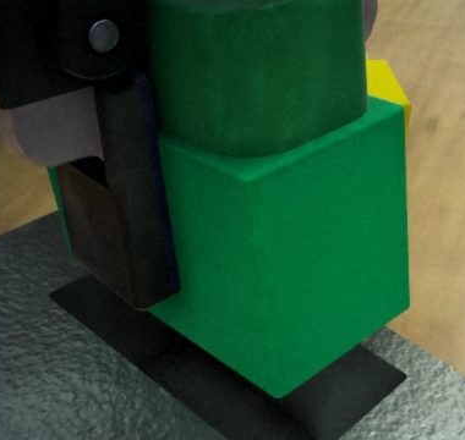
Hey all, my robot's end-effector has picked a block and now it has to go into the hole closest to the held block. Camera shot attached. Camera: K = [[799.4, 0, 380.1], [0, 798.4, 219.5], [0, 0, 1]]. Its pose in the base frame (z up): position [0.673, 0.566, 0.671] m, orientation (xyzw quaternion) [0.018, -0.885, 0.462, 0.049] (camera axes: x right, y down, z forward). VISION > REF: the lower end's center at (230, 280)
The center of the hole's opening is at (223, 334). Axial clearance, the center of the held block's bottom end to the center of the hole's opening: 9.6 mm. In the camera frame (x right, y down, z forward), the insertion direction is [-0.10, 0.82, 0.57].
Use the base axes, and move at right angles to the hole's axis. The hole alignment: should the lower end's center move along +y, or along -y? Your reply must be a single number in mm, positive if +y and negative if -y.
4.6
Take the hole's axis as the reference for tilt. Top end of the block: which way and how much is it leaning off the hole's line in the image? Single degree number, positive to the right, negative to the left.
-7°
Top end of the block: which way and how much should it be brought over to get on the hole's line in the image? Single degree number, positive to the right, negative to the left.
7°
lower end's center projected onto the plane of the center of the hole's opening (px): (231, 318)
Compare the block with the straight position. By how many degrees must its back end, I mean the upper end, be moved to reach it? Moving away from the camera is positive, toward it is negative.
-6°
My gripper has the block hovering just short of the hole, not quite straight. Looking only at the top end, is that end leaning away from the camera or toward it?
Away from the camera.
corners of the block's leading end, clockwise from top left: (70, 258), (198, 199), (412, 306), (278, 401)
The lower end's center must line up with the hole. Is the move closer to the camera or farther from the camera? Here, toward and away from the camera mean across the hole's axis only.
closer
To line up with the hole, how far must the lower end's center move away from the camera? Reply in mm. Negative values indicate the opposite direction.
-4.4
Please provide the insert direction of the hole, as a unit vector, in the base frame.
[0.00, 0.00, -1.00]
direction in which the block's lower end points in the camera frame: [0.04, 0.86, 0.50]
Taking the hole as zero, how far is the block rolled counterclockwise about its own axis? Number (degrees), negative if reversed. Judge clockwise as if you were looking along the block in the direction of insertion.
-4
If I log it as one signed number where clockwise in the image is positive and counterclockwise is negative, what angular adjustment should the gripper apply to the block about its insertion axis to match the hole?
-4°
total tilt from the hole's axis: 9°
